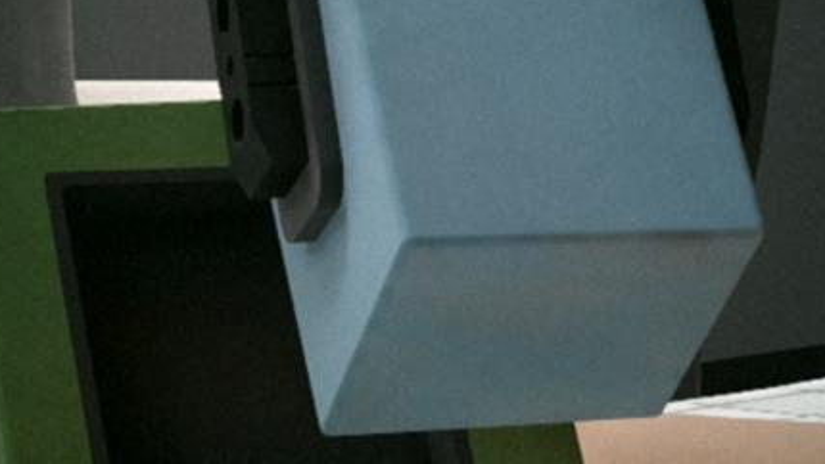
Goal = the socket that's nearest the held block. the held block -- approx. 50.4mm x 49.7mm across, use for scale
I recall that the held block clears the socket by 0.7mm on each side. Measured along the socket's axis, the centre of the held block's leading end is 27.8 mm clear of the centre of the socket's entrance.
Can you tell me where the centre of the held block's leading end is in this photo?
(455, 272)
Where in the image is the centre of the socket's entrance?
(259, 330)
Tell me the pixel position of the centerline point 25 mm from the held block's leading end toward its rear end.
(500, 177)
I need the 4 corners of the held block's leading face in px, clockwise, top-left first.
(253, 128), (584, 115), (662, 420), (317, 442)
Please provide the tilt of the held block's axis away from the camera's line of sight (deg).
34
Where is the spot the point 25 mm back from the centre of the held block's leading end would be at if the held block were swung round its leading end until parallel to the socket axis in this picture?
(499, 180)
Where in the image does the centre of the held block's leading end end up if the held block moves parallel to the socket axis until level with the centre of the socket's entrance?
(410, 367)
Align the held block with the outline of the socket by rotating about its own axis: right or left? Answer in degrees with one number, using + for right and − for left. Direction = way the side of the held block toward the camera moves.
0
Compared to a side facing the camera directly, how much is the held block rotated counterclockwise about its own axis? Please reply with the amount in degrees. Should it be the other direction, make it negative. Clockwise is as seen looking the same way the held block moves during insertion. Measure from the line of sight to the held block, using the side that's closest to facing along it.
33
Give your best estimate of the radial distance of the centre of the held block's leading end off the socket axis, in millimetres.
22.8
